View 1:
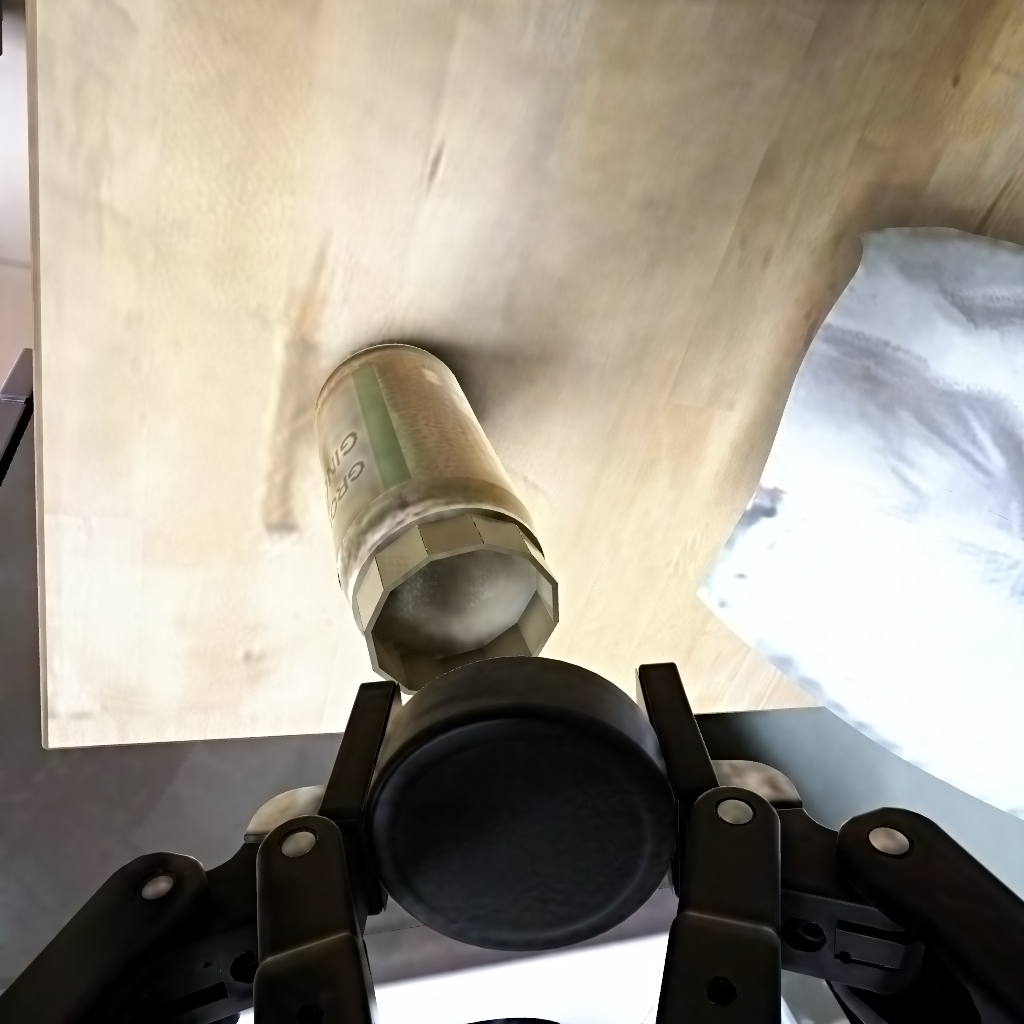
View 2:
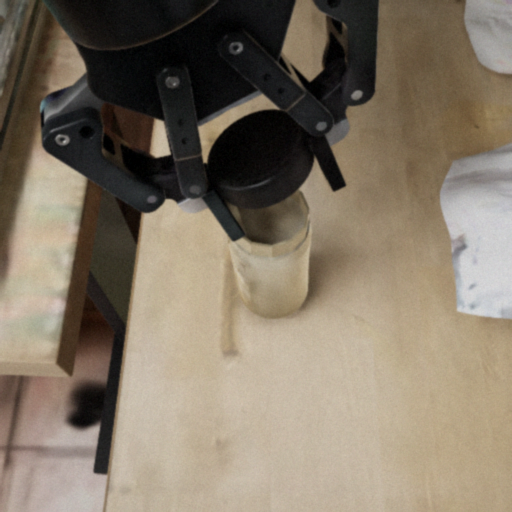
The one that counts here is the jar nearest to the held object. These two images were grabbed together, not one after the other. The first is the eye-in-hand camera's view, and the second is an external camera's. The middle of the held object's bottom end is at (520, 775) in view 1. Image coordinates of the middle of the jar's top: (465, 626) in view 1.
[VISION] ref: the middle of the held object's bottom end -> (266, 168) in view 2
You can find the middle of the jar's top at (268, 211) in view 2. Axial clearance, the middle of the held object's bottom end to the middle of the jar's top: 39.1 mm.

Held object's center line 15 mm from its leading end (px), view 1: (520, 841)
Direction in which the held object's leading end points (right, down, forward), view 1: [0.01, -0.35, 0.94]
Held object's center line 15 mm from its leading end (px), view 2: (254, 147)
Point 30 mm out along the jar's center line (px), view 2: (267, 180)
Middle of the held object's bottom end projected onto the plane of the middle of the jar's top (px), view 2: (267, 211)
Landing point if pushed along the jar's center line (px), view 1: (463, 625)
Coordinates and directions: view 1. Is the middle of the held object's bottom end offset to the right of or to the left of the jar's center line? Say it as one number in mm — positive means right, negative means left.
-0.4
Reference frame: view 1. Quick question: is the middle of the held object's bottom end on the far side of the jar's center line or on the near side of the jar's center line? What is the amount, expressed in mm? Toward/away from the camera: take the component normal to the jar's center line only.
Near side, 0.6 mm
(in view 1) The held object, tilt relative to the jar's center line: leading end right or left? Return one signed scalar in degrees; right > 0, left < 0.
13.5
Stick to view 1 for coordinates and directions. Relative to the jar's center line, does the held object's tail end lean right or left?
Left
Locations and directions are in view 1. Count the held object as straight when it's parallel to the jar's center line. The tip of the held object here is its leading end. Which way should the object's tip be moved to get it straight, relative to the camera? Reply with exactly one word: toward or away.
toward
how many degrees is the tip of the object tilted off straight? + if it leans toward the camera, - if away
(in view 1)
-18.2°
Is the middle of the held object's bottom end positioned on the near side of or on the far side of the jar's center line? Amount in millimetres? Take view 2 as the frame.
Far side, 0.4 mm
